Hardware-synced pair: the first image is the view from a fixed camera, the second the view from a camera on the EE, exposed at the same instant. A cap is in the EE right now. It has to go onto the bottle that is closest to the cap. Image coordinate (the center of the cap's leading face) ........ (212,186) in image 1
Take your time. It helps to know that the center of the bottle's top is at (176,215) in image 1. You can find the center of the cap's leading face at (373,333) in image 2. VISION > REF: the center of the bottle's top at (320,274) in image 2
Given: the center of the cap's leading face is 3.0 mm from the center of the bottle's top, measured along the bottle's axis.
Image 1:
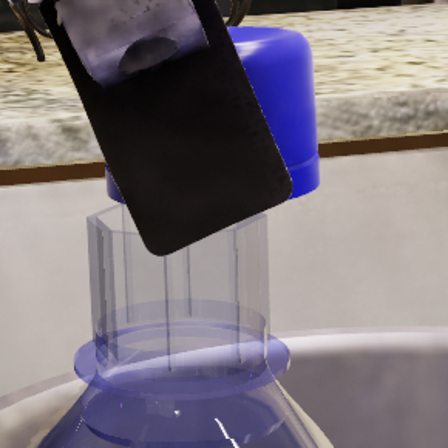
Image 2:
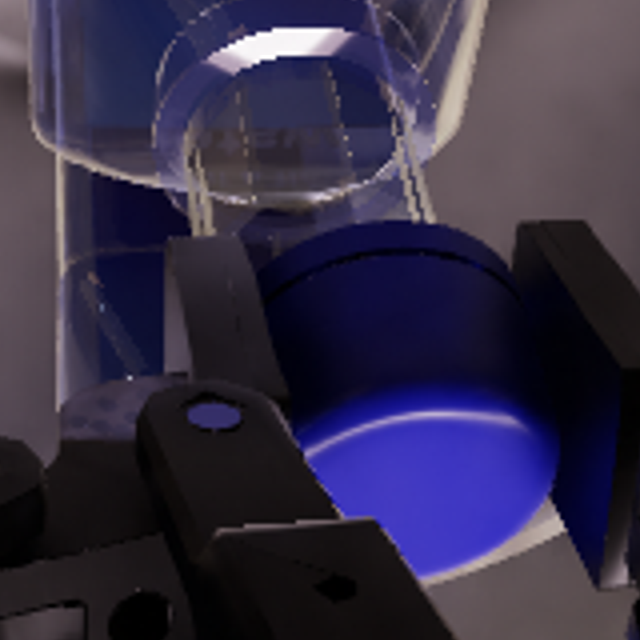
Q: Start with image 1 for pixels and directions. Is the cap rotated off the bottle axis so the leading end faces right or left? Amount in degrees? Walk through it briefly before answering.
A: Leading end at (212,186)
10 mm back along its center line: (209,119)
If it were straight, that would be at (210,119)
The difference has a component of 1.3 px left
At about 6.8 px/mm, that's 1.3 / 6.8 = 0.2 mm
Its rear end leans asin(0.2 / 10) = 1° that way, so its leading end points right
So: Right, 1°

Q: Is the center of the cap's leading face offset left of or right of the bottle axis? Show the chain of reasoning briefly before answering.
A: Leading end at (212,186), bottle at (176,215)
Gap along the axis ≈ 3.0 mm
Pushed straight on, it lands at (213,205)
Its miss has a component of 37.5 px right
Scale that way ≈ 6.81 px/mm
Offset = 37.5 / 6.81 = 5.5 mm
So: Right

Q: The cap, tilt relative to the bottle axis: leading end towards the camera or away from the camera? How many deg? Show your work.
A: Leading end at (212,186)
10 mm back along its center line: (209,119)
If it were straight, that would be at (210,119)
The difference has a component of 0.0 px towards the camera
At about 1.07 px/mm, that's 0.0 / 1.07 = 0.0 mm
Its rear end leans asin(0.0 / 10) = 0° that way
So: 0°

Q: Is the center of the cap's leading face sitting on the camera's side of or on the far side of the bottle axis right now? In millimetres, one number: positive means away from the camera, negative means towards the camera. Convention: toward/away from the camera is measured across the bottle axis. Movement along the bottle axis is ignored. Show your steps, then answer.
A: Image 1: leading end at (212,186), bottle at (176,215)
Image 2: leading end at (373,333), bottle at (320,274)
Let g be the gap along the axis, d the offset away from image 1's camera, and s the offset to the right in image 1
s ≈ 5.5 mm
In image 1 it looks 4.3 mm out along the axis: 0.97 g + 0.23 d = 4.3
In image 2 it looks 4.2 mm across the axis (right is positive): 0.96 d - 0.29 s = 4.2
Solving: g = 3.0 mm, d = 6.0 mm
So: 6.0
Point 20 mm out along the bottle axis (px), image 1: (170,79)
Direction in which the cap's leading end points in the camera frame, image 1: [0.07, 0.98, 0.18]
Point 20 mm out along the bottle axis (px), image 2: (348,423)
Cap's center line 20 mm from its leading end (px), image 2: (404,481)
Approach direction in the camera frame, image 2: [-0.03, -0.58, 0.81]
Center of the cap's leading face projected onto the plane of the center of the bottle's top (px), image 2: (369,313)

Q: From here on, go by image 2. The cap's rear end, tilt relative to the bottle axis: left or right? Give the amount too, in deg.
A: 0°

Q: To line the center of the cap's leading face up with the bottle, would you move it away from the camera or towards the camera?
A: Towards

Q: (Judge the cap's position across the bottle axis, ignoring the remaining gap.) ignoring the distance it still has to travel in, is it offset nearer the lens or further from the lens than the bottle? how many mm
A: further from the lens, 7.1 mm
